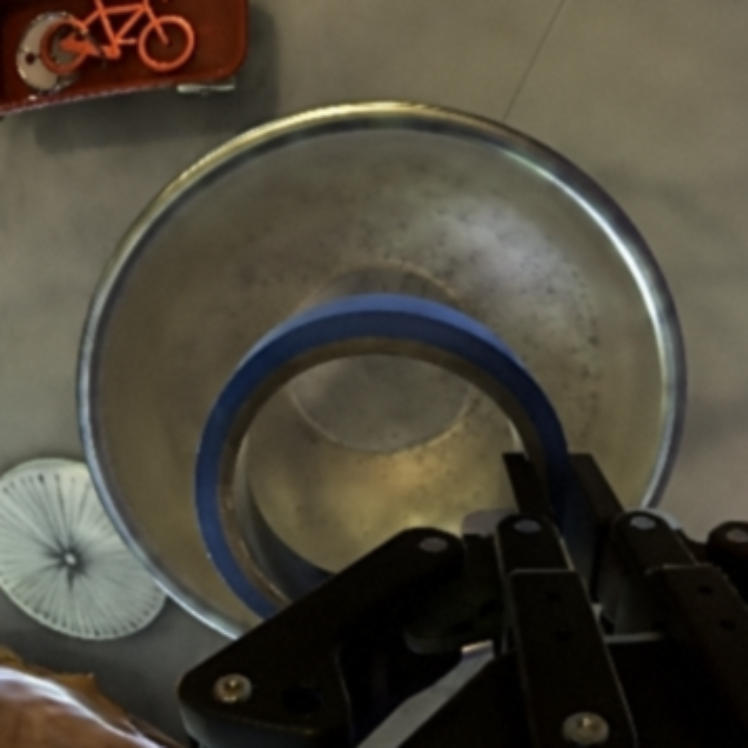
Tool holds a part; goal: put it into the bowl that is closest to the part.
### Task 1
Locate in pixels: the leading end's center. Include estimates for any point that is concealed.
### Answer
(380, 466)
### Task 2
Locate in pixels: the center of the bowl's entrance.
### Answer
(384, 435)
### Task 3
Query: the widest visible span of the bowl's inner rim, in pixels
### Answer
582
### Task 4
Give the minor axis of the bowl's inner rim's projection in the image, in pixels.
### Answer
537
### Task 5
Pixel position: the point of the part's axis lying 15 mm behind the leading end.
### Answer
(380, 490)
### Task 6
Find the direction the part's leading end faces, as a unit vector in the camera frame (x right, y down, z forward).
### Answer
[-0.05, -0.39, 0.92]
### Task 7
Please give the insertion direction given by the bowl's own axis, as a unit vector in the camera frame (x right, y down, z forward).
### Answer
[-0.07, -0.44, 0.90]
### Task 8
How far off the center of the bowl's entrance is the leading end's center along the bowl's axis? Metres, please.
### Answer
0.0239 m
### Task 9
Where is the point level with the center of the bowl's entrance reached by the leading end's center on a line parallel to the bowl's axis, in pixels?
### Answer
(378, 431)
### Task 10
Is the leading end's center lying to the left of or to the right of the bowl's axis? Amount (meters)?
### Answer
0.0017 m left
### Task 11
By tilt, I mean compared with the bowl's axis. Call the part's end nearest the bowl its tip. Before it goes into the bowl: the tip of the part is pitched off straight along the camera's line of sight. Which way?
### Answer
Away from the lens
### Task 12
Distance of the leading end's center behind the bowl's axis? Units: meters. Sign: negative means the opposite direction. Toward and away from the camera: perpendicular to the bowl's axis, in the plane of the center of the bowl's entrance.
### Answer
-0.0017
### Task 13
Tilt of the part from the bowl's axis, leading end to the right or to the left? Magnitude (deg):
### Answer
1° right
